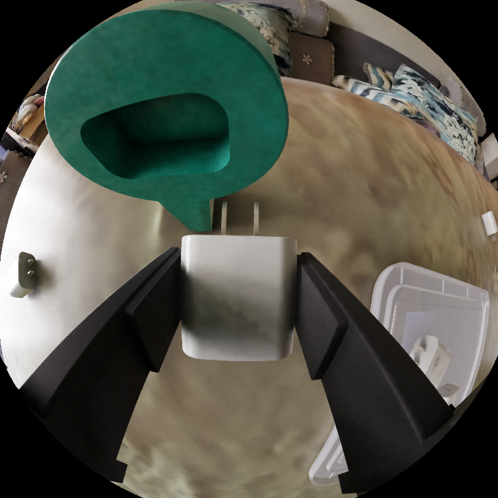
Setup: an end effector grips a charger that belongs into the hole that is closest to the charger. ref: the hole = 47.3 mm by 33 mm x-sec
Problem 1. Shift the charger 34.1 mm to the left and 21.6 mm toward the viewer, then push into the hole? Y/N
No. Tilt the charger's tail end 8° toward the viewer, pivoting on its leading end. Then make that move, and push it straight in.
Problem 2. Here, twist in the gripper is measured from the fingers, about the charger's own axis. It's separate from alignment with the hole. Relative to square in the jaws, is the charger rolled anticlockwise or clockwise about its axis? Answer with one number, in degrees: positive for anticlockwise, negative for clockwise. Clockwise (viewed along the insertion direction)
-1
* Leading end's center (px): (240, 202)
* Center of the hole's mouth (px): (151, 145)
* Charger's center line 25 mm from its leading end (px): (238, 264)
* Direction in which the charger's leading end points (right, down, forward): [0.02, -1.00, 0.08]
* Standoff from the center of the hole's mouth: 4.7 mm
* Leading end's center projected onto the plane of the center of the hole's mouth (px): (241, 192)
